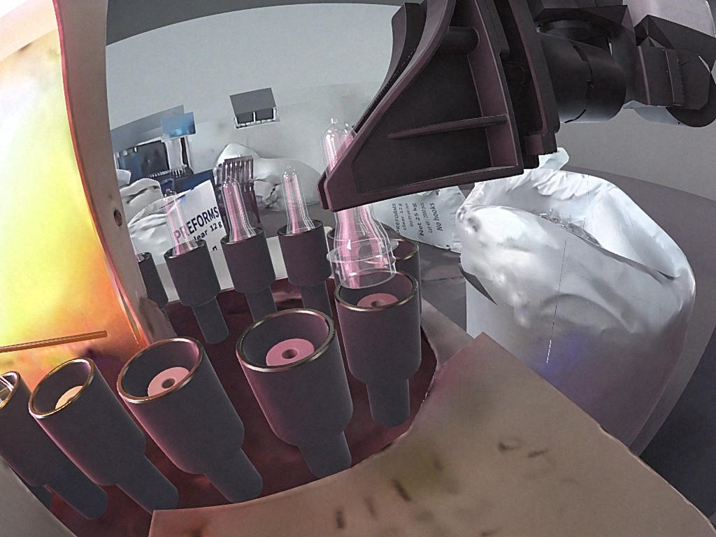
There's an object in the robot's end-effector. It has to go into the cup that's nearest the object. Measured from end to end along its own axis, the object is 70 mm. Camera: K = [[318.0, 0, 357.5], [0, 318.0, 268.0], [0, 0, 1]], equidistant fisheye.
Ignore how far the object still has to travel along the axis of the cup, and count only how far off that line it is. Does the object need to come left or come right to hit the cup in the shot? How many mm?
Right, 2.8 mm

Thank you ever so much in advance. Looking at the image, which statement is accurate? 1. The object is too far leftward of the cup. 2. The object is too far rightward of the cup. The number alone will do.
1

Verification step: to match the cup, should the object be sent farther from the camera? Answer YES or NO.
YES

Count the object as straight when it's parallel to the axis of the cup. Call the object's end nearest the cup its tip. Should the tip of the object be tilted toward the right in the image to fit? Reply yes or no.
no

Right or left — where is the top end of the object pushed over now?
It is pushed over to the left.

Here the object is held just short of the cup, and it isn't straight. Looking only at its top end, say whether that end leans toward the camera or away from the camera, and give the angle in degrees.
Away from the camera, 7°
